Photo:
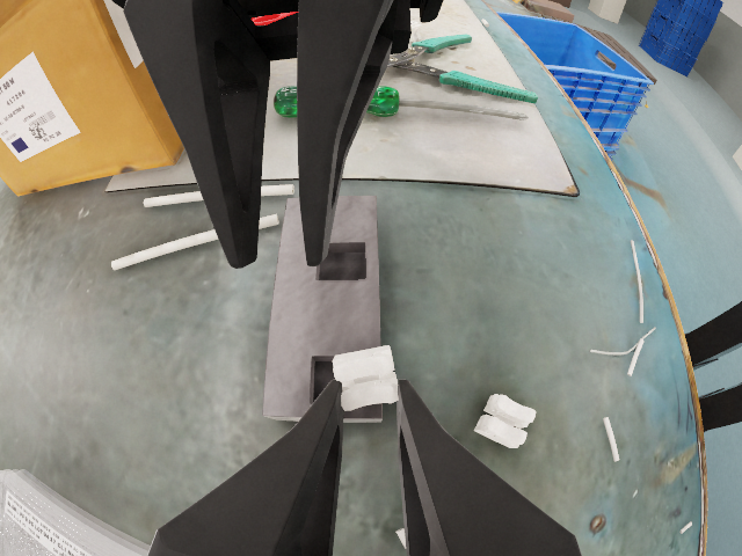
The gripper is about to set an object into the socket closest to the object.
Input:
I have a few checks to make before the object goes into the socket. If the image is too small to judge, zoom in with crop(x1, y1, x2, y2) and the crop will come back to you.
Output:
crop(290, 280, 480, 470)
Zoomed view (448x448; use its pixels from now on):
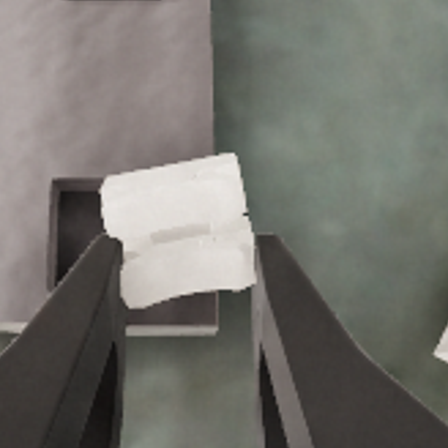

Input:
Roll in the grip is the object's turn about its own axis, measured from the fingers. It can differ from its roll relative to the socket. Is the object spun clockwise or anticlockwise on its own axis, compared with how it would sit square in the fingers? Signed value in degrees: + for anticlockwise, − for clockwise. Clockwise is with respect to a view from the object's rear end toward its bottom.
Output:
11

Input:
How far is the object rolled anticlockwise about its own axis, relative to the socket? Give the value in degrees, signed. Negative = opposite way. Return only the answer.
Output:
11

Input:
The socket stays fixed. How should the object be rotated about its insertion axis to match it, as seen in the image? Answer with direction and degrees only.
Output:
clockwise 11 degrees

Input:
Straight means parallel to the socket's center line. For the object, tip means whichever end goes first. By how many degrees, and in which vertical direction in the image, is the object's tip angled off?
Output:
27° up

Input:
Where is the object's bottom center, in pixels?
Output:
x=182, y=219

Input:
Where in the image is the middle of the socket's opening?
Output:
x=114, y=235

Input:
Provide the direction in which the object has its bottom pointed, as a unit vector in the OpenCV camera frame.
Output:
[0.02, 0.02, 1.00]

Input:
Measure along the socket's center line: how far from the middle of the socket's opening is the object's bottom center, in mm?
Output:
Hard to tell when looking along the axis: roughly 5 to 19 mm. A side view would help.

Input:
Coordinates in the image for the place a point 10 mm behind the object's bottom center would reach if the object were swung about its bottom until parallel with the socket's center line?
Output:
x=181, y=204

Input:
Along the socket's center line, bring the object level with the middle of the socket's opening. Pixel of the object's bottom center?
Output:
x=182, y=228

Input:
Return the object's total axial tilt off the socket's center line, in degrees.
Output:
27°
